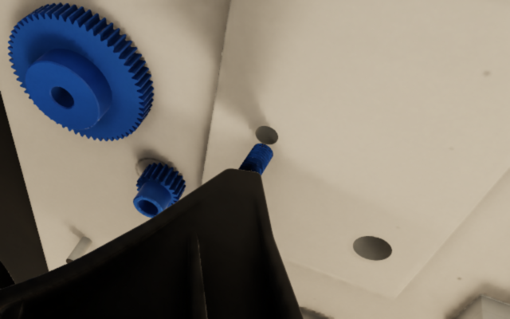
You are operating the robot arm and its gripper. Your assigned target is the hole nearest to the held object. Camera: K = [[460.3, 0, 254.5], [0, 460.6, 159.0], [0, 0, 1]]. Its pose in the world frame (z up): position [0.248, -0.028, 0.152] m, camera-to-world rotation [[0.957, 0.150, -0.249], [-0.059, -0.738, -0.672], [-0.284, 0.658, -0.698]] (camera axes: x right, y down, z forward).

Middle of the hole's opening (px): [266, 135]
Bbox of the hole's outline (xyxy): [255, 126, 277, 144]
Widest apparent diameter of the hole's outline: 23 px
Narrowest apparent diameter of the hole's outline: 17 px
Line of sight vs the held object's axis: 44°
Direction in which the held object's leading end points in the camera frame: [0.39, -0.60, 0.70]
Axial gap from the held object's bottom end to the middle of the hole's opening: 6.1 mm
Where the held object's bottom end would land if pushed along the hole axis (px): [267, 141]

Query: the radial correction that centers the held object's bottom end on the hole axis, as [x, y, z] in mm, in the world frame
[-0.2, 3.0, 0.0]

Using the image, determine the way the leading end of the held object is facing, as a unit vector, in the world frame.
[0.10, -0.05, -0.99]

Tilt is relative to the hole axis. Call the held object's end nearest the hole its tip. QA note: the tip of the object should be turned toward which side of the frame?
Left

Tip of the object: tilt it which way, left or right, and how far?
7° to the left

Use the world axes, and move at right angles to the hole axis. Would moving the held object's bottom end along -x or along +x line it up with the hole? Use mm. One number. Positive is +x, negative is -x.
-0.2

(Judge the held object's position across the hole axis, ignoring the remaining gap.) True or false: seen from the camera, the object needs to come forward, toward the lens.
True

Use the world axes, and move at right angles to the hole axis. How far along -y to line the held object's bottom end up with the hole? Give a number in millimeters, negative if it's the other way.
-3.0

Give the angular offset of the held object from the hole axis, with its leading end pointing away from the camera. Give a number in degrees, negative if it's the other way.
1
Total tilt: 7°
